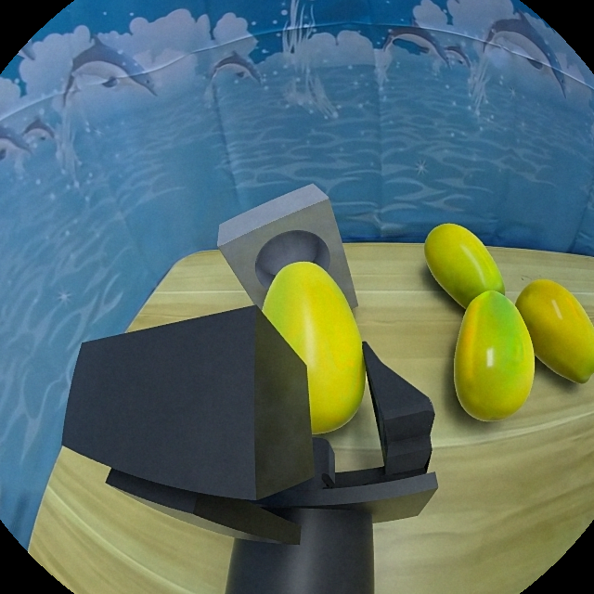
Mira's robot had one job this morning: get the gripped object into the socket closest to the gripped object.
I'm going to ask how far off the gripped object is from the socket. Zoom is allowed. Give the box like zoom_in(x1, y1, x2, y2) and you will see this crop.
zoom_in(150, 150, 460, 460)
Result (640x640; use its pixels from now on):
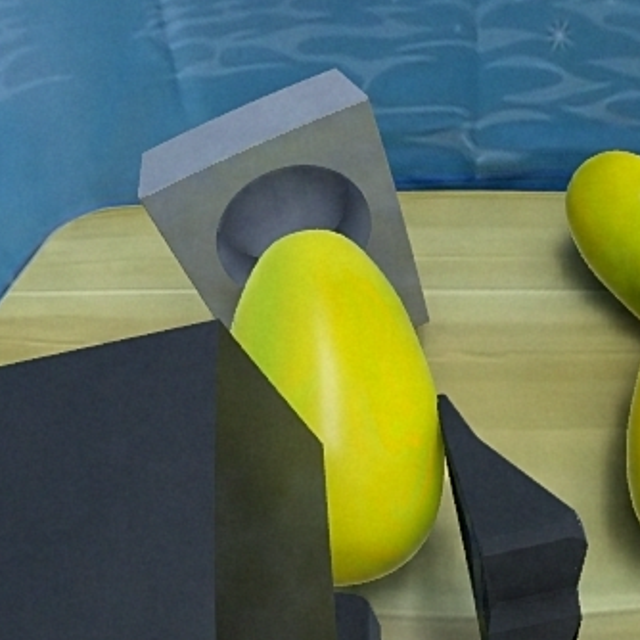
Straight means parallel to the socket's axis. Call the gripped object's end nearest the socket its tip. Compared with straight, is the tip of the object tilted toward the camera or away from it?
The tip is tilted 20° toward the camera.
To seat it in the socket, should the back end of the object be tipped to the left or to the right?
right
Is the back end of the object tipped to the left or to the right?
left
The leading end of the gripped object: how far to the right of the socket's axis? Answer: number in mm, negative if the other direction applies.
2.7
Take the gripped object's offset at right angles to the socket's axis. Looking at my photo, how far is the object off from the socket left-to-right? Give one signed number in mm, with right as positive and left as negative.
+2.7 mm
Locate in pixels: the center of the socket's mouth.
(295, 237)
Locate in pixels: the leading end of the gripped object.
(308, 249)
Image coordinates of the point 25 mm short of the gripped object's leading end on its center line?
(316, 312)
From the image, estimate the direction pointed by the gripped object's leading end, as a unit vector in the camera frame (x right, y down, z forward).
[-0.10, -0.88, 0.46]
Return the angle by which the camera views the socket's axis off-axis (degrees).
34°
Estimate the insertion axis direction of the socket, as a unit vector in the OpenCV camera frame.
[-0.22, -0.62, 0.75]
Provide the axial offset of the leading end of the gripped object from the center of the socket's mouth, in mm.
10.0 mm
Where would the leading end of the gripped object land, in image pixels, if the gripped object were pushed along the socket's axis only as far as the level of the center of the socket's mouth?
(302, 235)
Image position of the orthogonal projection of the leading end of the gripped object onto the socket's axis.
(301, 251)
